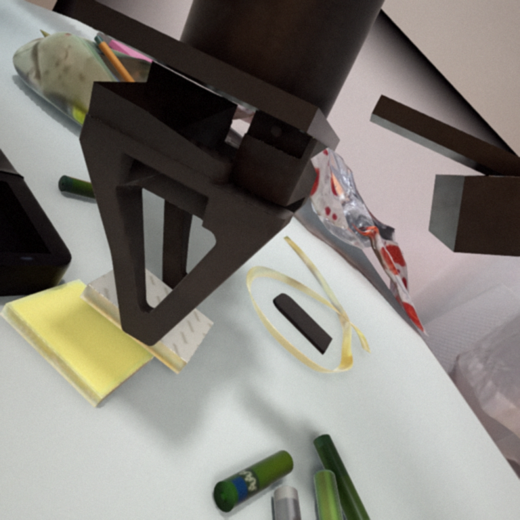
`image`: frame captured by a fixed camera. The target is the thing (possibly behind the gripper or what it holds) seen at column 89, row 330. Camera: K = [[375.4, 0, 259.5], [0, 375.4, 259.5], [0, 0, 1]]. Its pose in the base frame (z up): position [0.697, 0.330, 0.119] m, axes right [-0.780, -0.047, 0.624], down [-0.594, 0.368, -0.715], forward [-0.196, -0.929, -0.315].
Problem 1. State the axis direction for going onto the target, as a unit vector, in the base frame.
[0.00, 0.00, -1.00]

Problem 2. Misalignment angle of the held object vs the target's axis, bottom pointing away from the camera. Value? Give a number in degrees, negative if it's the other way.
+1

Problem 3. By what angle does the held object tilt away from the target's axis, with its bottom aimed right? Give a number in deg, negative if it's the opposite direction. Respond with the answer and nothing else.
+1

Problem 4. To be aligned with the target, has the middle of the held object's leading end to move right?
no

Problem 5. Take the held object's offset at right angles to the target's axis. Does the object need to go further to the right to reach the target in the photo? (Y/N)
N

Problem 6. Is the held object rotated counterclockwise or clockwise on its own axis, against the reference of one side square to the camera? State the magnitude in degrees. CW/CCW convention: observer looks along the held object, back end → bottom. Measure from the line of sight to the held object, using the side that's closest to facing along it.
6° clockwise

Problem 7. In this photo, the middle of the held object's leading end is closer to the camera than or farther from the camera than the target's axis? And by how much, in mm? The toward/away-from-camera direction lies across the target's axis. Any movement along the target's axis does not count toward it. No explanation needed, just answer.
14.1 mm farther

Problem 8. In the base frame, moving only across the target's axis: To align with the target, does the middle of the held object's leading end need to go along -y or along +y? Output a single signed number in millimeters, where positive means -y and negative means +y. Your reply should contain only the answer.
-13.9

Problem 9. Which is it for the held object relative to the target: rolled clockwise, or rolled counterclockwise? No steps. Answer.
counterclockwise

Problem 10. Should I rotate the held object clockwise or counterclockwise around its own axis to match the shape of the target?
clockwise
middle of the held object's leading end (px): (149, 317)
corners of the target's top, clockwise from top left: (6, 303), (79, 279), (156, 352), (101, 396)
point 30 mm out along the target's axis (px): (126, 279)
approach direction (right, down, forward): [-0.62, 0.72, 0.31]
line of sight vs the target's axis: 49°
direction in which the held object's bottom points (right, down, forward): [-0.61, 0.72, 0.33]
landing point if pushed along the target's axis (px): (135, 334)
